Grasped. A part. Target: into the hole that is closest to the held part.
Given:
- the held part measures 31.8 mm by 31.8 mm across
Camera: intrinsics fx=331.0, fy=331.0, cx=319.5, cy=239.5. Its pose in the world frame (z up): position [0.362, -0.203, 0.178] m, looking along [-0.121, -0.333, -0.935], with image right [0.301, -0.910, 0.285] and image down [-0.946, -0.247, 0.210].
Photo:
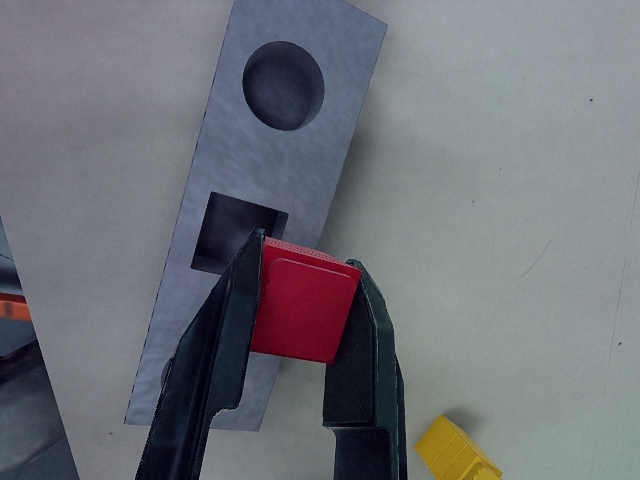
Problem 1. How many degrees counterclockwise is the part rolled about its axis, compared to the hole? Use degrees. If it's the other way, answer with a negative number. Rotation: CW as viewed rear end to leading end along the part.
-1

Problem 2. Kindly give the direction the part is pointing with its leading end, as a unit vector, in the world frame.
[-0.10, -0.01, -1.00]

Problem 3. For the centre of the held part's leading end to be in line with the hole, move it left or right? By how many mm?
left, 7.9 mm

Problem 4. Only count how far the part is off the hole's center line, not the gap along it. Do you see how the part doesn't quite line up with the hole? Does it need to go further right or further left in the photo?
It needs to go further left.

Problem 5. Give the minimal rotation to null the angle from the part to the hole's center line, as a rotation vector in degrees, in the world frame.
[1, -6, 0]

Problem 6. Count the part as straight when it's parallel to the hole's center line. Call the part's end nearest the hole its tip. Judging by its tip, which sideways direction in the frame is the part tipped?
Left

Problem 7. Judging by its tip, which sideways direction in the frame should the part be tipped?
Right

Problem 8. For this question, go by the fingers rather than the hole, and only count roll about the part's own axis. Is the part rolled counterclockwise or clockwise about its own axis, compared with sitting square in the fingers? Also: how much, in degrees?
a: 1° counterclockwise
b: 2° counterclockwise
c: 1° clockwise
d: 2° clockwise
b

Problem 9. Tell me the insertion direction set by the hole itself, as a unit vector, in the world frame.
[0.00, 0.00, -1.00]

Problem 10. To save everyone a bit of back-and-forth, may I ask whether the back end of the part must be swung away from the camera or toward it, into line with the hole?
Away

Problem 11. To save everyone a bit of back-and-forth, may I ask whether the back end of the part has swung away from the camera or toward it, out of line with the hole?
Toward

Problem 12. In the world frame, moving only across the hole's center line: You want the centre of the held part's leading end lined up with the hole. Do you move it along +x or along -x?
+x

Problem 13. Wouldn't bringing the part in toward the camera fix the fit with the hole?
Yes

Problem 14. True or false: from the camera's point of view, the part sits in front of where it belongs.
False
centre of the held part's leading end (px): [278, 279]
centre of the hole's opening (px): [240, 240]
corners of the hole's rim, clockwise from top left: [210, 190], [289, 213], [267, 285], [189, 268]
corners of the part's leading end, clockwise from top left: [251, 232], [324, 252], [303, 323], [229, 308]
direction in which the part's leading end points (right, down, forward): [-0.30, -0.12, 0.95]
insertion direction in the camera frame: [-0.29, -0.21, 0.94]

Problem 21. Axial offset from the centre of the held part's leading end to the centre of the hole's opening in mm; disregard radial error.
Hard to tell from nearly end-on: probably 7 to 22 mm. A look from the side would settle it.
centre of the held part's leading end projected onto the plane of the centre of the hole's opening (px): [274, 271]
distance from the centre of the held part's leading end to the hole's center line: 20.3 mm
